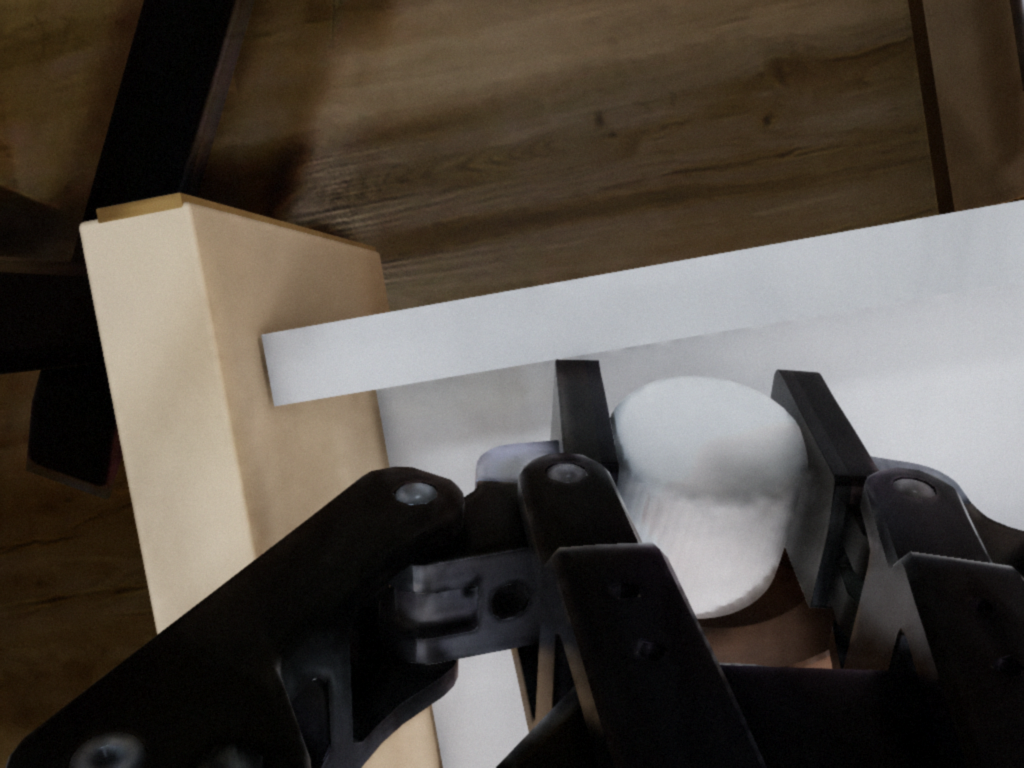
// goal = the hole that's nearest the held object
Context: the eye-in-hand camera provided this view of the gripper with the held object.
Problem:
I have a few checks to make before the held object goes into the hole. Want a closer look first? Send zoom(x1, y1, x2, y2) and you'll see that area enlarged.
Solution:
zoom(450, 248, 970, 768)
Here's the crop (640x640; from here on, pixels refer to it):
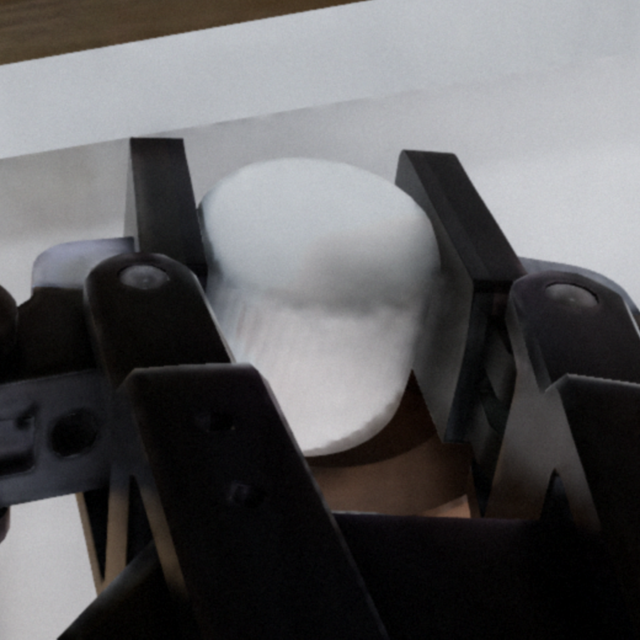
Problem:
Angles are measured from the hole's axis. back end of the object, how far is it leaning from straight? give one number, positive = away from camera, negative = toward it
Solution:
-7°
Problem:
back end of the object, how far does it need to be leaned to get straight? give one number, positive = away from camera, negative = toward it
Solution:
+7°
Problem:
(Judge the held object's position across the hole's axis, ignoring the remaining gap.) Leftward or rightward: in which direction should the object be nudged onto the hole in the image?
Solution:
Rightward
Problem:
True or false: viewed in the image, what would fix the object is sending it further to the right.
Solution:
True
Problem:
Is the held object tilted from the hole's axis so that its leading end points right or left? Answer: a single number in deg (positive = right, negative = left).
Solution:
-14
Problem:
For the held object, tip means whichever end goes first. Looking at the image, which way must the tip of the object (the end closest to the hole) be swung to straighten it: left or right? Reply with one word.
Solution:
right
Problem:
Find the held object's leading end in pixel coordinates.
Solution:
(285, 363)
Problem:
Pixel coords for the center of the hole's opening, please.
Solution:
(337, 378)
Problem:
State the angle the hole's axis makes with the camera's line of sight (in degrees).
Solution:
50°
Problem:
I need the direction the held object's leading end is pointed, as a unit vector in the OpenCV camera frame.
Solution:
[-0.03, 0.80, 0.60]
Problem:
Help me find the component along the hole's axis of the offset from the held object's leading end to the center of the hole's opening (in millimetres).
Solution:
4.5 mm
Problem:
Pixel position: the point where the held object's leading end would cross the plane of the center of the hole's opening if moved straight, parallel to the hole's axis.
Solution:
(289, 389)
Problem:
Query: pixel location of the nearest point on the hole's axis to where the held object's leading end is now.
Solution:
(334, 352)
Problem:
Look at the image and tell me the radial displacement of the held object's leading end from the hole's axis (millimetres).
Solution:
6.6 mm
